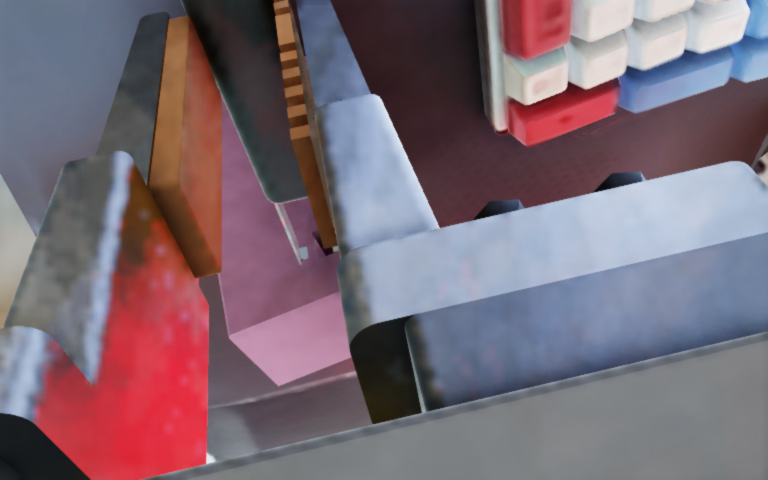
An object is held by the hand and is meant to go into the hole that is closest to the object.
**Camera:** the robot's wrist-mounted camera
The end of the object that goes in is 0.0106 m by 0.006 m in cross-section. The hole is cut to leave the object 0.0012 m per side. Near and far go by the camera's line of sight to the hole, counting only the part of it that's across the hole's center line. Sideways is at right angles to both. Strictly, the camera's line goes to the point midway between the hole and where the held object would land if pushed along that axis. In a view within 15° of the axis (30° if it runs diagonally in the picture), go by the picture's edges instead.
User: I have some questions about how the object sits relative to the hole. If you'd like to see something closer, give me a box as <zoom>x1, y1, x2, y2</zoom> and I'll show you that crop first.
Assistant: <zoom>180, 110, 400, 330</zoom>
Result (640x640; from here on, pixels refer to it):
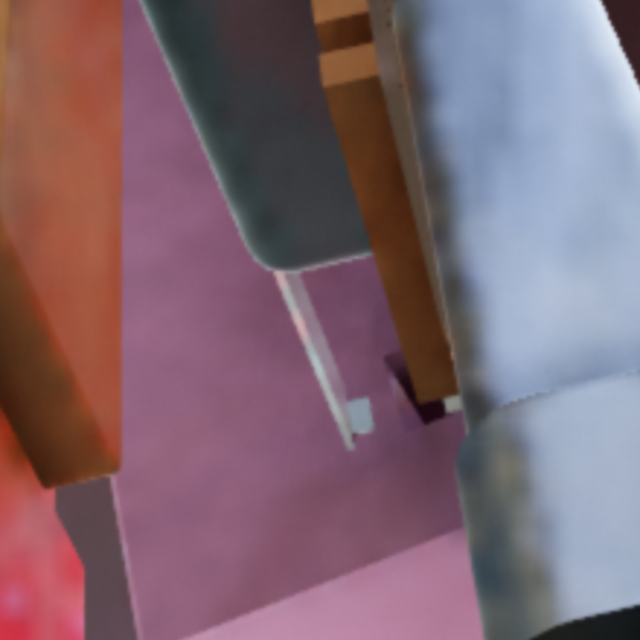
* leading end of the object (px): [407, 406]
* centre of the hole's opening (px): [465, 365]
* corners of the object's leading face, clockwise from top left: [338, 391], [464, 361], [478, 422], [349, 453]
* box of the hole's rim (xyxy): [382, 299, 550, 433]
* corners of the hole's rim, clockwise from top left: [382, 357], [524, 299], [550, 374], [404, 433]
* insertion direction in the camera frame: [0.25, 0.54, 0.81]
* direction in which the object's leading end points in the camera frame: [0.09, 0.50, 0.86]
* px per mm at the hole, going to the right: 12.0
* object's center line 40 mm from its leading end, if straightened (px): [206, 82]
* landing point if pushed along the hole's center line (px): [416, 420]

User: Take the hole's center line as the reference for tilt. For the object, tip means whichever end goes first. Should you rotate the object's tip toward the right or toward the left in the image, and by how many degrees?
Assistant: Toward the right, 6.7°

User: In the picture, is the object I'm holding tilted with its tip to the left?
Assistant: Yes

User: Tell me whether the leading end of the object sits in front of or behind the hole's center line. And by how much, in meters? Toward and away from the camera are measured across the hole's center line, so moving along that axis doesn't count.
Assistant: in front, 0.002 m

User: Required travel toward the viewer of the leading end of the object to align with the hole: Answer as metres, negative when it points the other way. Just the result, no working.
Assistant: -0.002

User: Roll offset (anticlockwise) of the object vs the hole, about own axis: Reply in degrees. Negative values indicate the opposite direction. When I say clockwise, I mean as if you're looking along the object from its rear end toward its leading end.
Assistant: -5.0

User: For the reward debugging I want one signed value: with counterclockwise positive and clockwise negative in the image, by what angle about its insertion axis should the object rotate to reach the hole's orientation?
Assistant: 5.0°

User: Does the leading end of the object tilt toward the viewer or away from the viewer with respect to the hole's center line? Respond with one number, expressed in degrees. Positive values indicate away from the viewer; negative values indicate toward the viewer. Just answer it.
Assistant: 7.3

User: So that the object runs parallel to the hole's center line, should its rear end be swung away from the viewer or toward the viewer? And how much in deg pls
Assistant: away, 7.3 degrees
